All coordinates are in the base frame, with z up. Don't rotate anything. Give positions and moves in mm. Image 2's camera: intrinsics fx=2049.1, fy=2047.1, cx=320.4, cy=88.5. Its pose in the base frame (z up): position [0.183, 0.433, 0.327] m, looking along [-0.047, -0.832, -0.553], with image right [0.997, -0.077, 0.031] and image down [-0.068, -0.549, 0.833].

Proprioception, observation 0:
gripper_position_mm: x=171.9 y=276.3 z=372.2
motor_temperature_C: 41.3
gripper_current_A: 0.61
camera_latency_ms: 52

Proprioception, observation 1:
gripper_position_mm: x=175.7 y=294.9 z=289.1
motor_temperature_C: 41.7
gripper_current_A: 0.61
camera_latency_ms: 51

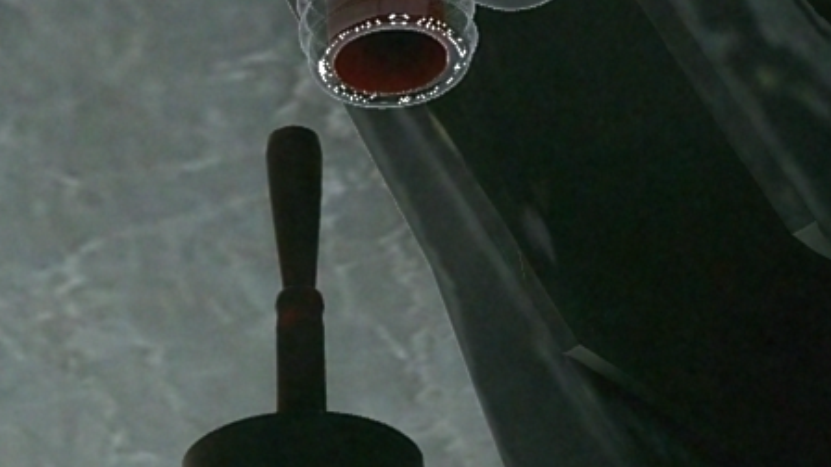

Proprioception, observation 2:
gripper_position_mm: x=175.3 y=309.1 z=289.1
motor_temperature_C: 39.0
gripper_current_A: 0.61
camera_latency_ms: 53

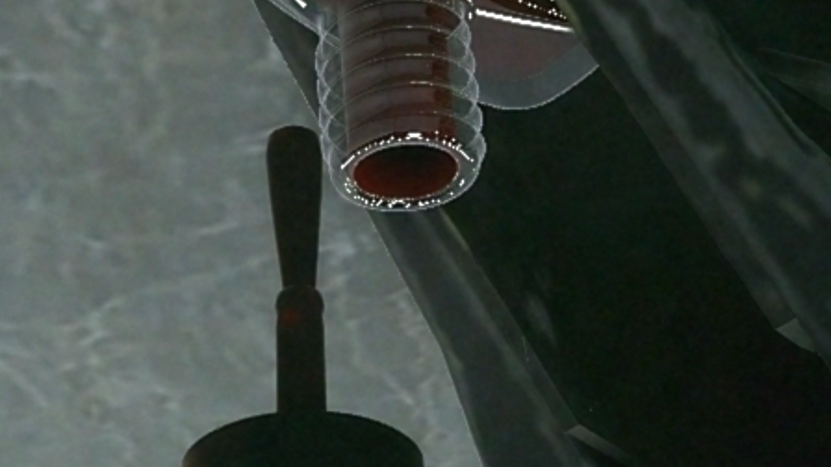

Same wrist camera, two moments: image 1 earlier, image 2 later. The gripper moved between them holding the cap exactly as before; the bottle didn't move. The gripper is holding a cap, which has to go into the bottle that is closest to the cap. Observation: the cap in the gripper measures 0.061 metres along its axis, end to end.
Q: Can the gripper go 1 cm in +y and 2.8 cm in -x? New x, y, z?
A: x=147.3 y=319.1 z=289.1
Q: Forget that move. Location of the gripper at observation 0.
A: x=171.9 y=276.3 z=372.2
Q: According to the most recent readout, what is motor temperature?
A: 39.0 C
